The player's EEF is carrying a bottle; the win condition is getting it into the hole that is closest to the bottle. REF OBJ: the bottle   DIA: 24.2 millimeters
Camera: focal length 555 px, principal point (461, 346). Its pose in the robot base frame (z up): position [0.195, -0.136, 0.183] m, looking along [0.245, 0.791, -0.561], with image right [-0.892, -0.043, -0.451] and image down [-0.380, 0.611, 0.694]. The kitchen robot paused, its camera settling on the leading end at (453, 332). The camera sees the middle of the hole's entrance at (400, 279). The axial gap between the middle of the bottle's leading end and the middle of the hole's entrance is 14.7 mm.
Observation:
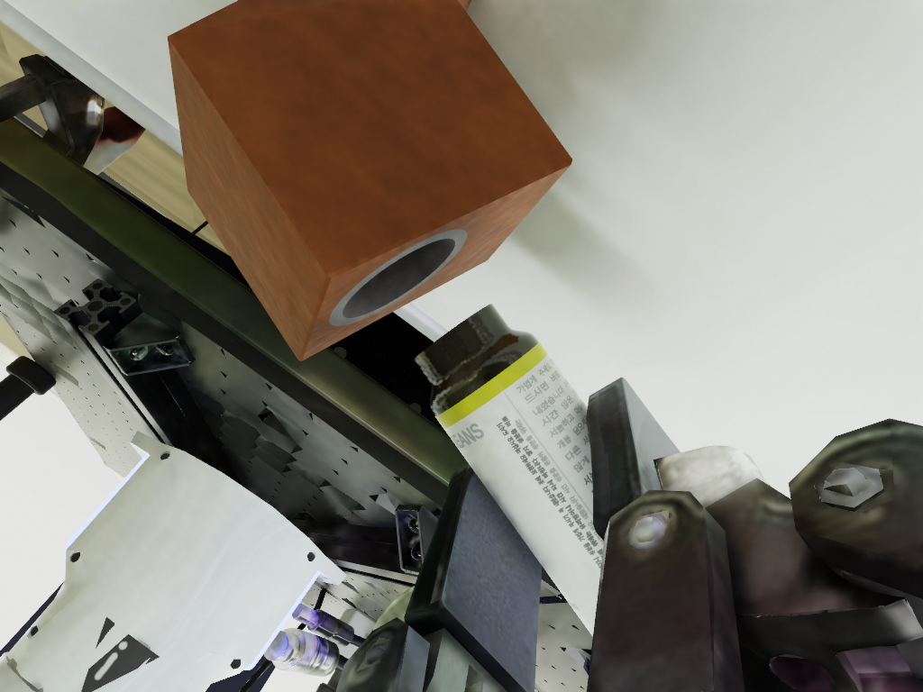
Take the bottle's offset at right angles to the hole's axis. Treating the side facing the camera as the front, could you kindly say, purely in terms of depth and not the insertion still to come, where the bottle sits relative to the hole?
In front of it
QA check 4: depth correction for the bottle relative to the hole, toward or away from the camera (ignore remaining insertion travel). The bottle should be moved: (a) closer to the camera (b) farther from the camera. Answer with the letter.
b
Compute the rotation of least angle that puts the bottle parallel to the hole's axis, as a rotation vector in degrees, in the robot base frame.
[1, 2, 1]
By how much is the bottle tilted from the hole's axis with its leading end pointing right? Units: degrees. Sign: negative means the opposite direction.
-2
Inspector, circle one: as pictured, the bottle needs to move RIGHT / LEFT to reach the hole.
Left
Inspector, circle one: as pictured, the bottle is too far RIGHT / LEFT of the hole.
Right
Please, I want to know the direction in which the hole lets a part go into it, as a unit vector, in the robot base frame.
[0.83, -0.42, -0.36]
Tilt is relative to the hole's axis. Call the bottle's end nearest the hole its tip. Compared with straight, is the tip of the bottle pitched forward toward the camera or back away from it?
The tip is pitched forward toward the camera.
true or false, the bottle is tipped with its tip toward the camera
true
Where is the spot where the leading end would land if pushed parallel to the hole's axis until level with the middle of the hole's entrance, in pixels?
(410, 268)
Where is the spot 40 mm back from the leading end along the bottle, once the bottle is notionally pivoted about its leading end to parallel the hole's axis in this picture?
(574, 510)
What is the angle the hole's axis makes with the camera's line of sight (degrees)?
77°
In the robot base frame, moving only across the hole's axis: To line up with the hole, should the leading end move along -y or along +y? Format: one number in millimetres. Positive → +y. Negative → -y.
3
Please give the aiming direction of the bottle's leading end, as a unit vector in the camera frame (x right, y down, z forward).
[-0.59, -0.81, 0.03]
